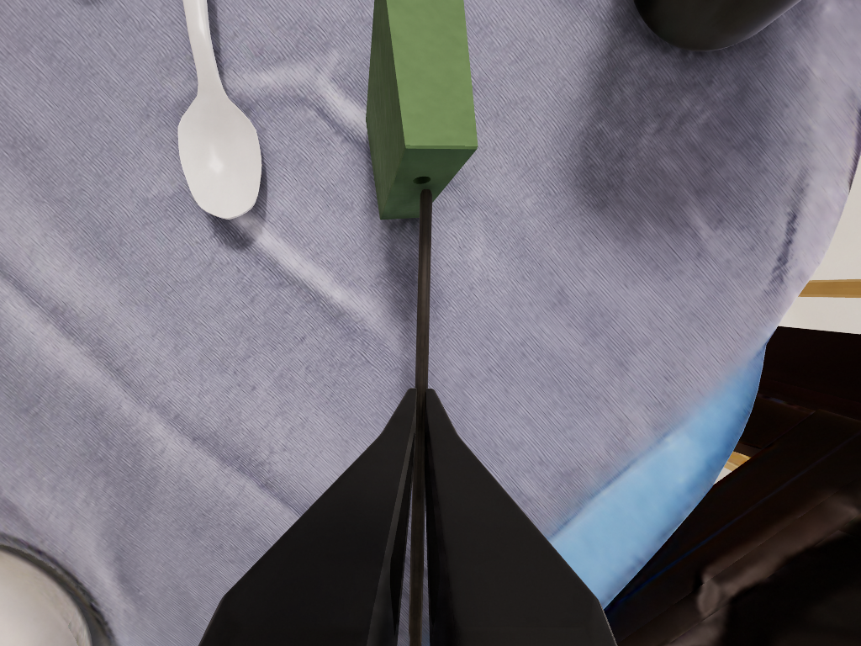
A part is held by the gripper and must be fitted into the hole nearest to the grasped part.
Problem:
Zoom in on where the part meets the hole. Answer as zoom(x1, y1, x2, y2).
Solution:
zoom(380, 150, 510, 280)
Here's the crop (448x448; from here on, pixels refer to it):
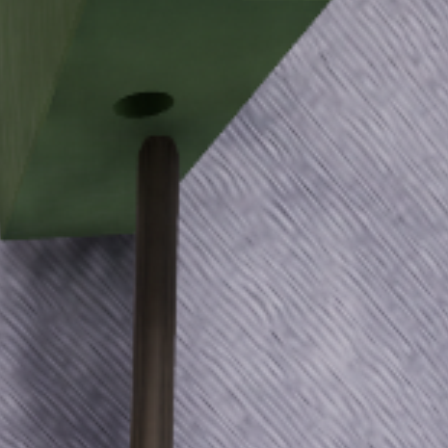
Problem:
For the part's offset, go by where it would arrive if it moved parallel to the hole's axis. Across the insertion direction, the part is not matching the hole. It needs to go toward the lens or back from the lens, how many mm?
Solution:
Toward the lens, 8.1 mm.
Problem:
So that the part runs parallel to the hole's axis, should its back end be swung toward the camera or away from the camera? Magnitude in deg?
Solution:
0.6 degrees toward
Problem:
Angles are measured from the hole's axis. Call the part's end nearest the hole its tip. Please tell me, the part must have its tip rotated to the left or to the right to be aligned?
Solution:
To the left.
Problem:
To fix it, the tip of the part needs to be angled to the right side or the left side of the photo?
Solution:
It needs to be angled to the left side.
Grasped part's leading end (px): (159, 140)
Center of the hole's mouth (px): (143, 105)
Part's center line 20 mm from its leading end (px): (154, 338)
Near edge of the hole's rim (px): (141, 92)
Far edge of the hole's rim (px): (145, 117)
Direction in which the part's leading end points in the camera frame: [0.03, -0.99, -0.14]
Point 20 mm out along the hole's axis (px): (170, 319)
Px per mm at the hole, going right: 10.5
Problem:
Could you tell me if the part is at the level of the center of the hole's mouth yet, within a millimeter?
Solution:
Yes
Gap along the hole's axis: 0.6 mm
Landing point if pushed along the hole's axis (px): (158, 134)
